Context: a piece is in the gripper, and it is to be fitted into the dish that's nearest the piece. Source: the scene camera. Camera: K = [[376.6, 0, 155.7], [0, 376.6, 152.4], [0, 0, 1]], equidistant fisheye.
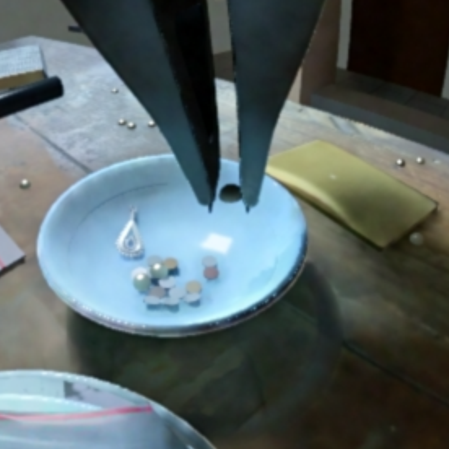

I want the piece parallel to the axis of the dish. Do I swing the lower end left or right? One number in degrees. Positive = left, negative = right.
+5.6

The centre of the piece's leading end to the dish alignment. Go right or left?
Left

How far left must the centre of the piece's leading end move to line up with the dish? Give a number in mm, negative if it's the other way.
+19.2

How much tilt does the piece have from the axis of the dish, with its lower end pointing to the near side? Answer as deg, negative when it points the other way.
-0.7
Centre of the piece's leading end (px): (231, 195)
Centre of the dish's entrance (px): (172, 219)
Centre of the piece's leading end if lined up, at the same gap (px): (171, 195)
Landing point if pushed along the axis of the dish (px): (229, 218)
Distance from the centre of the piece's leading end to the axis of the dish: 19.2 mm
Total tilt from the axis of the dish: 5.7 deg
